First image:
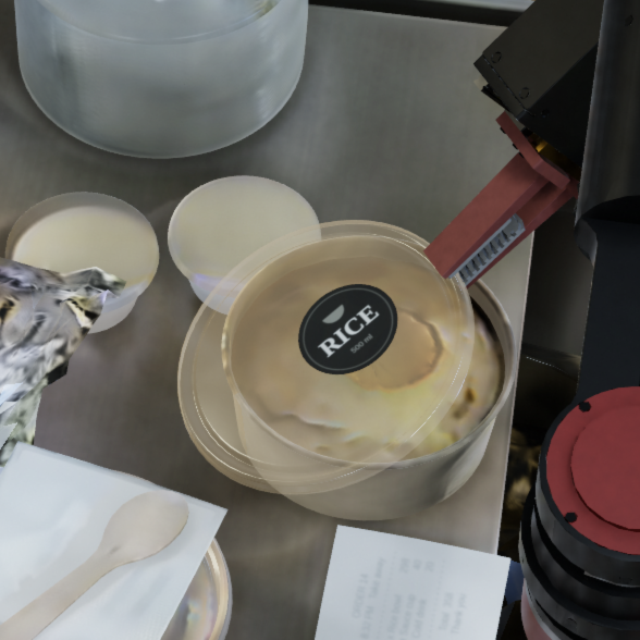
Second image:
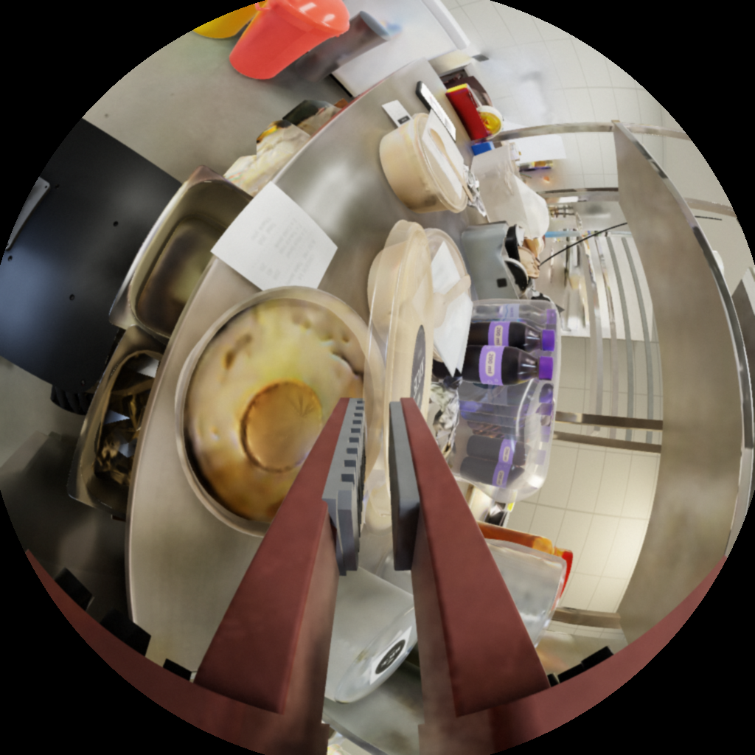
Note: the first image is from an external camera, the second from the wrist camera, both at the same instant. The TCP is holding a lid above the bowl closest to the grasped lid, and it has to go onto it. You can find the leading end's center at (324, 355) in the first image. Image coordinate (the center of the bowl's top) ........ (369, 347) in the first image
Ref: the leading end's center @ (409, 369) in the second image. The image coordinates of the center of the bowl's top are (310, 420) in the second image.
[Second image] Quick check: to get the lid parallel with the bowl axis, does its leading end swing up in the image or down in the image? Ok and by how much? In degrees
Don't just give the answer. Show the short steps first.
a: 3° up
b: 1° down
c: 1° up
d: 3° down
Leading end at (409, 369)
10 mm back along its center line: (428, 370)
If it were straight, that would be at (426, 370)
The difference has a component of 1.0 px up in the image
At about 1.94 px/mm, that's 1.0 / 1.94 = 0.5 mm
Its rear end leans asin(0.5 / 10) = 3° that way, so its leading end points down in the image
Answer: a
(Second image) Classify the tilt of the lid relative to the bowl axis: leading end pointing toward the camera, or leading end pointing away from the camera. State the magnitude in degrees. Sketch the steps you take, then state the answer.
If it were straight, the lid would be seen about 58° from end-on
It's seen about 81° from end-on
Its rear end leans 81 - 58 = 23° away from the camera, so its leading end points toward the camera
Answer: 23° toward
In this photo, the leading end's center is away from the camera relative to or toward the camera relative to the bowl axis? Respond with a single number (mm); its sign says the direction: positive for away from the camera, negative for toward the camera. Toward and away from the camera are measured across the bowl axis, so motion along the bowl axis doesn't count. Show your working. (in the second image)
The second image: leading end at (409, 369), bowl at (310, 420)
The first image: leading end at (324, 355), bowl at (369, 347)
Let g be the gap along the axis, d the offset away from the second image's camera, and s the offset downward in the second image
s ≈ -35.3 mm
In the second image it looks 40.9 mm out along the axis: 0.63 g + 0.76 d + 0.14 s = 40.9
In the first image it looks -20.8 mm across the axis (right is positive): -0.99 d - 0.15 s = -20.8
Solving: g = 41.0 mm, d = 26.4 mm
Answer: 26.4
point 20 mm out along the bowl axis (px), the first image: (371, 322)
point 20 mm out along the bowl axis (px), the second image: (335, 428)
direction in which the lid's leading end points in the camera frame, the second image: [-0.96, -0.08, 0.27]
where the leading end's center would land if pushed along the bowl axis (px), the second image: (353, 365)
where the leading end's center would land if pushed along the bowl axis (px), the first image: (321, 407)
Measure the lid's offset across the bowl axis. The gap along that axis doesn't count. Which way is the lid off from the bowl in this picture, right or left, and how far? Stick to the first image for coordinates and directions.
Left, 21.2 mm
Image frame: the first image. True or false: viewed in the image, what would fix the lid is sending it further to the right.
True
